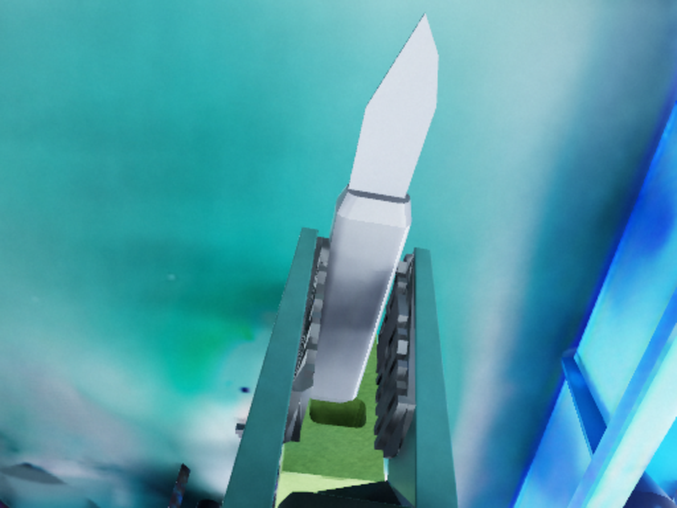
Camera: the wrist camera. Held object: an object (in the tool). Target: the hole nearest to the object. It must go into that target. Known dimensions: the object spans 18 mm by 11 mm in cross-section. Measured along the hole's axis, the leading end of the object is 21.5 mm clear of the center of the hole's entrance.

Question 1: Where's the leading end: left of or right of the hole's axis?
left
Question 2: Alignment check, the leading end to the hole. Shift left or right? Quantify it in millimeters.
5.0 mm right
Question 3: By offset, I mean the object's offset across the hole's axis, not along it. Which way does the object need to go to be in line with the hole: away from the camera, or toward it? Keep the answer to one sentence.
It needs to go away from the camera.
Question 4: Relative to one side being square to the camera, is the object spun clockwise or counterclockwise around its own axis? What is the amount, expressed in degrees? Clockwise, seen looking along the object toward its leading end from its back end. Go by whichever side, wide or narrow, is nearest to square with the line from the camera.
9° counterclockwise
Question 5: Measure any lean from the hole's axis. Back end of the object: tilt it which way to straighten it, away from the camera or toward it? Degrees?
Away from the camera, 5°
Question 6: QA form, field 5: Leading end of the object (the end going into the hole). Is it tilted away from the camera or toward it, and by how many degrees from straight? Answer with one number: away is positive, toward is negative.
5°
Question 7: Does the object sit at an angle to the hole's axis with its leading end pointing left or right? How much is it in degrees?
2° left
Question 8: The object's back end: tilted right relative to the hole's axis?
yes
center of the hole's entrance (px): x=338, y=410
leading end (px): x=327, y=390
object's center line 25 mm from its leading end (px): x=340, y=338
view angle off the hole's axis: 40°
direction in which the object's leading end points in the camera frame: [-0.17, 0.75, 0.63]
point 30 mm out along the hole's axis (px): x=351, y=350
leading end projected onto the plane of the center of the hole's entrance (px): x=318, y=433
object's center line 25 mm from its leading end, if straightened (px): x=339, y=332
